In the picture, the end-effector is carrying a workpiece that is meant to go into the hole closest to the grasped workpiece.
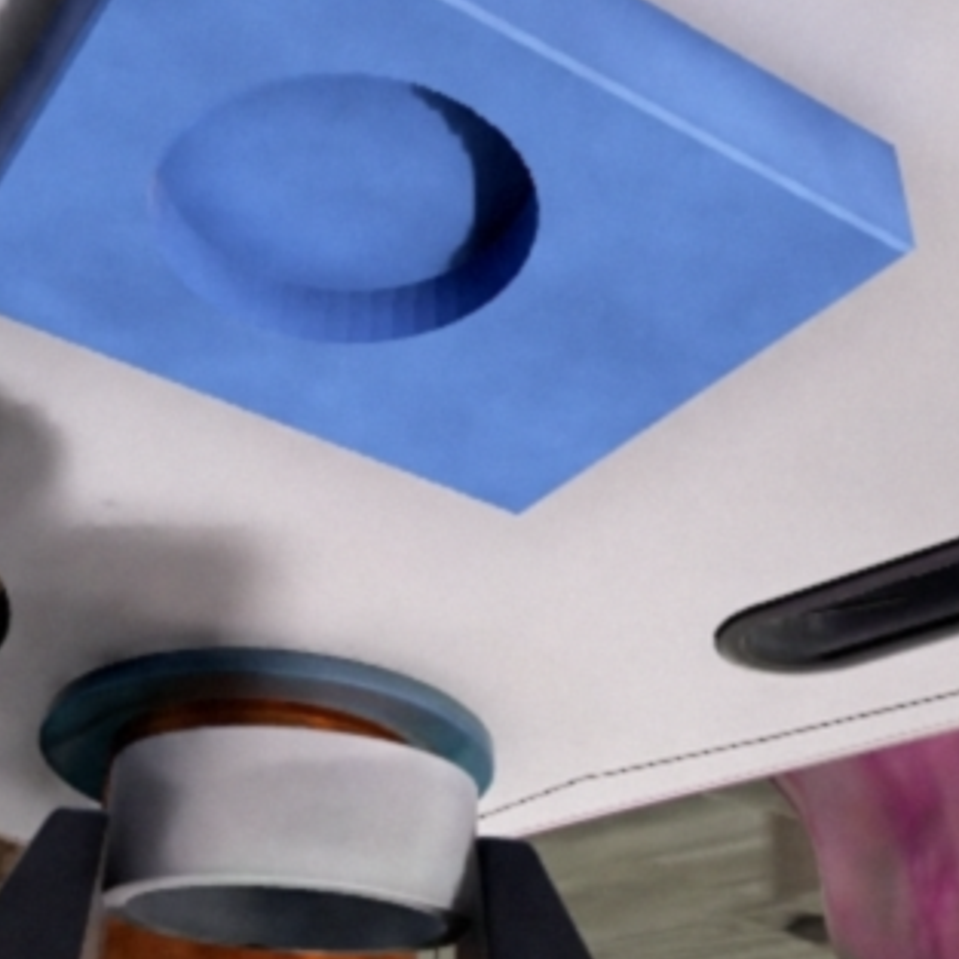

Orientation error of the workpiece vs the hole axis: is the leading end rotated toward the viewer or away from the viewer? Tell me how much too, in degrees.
5° toward
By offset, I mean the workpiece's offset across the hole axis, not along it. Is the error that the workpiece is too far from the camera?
Yes
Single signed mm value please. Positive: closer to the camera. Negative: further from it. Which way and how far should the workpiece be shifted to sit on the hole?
15.2
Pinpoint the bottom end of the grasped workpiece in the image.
(294,781)
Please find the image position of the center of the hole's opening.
(341,223)
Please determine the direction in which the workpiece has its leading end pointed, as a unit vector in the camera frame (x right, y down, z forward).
[0.07, -0.90, 0.44]
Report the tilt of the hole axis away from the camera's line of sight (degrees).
48
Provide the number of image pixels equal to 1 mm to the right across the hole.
12.4
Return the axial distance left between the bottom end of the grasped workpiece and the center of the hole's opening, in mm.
41.6
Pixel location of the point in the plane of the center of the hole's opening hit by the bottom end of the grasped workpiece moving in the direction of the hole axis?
(323,339)
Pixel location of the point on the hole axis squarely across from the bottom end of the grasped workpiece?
(312,698)
